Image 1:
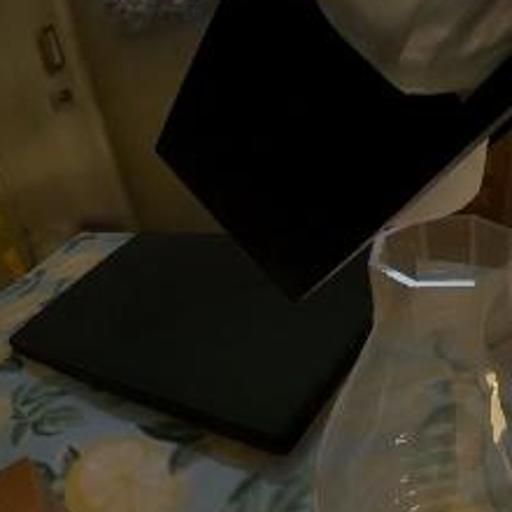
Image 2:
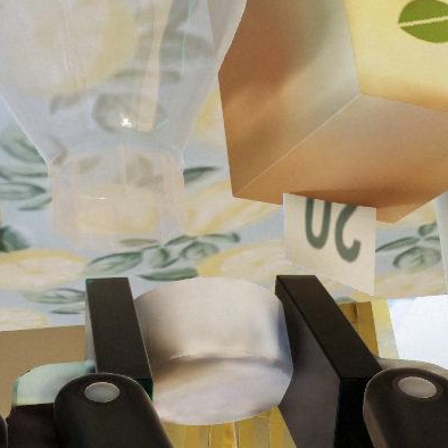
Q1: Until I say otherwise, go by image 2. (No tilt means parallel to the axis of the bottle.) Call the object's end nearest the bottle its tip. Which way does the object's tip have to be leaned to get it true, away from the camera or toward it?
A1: Toward
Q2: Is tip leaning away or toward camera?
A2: away
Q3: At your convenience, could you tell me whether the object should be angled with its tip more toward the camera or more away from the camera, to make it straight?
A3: Toward
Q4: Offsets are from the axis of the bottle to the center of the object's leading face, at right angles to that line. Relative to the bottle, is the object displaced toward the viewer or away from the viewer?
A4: Away from the viewer
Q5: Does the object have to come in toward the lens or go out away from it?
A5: in
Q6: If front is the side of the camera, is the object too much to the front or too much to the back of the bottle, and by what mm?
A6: Too much to the back, 6.8 mm.
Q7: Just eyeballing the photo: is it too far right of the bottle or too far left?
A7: It's too far right.
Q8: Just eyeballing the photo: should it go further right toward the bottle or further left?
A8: It should go further left.
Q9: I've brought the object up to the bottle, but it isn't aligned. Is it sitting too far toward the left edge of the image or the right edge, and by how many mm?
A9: The right edge, 11.8 mm
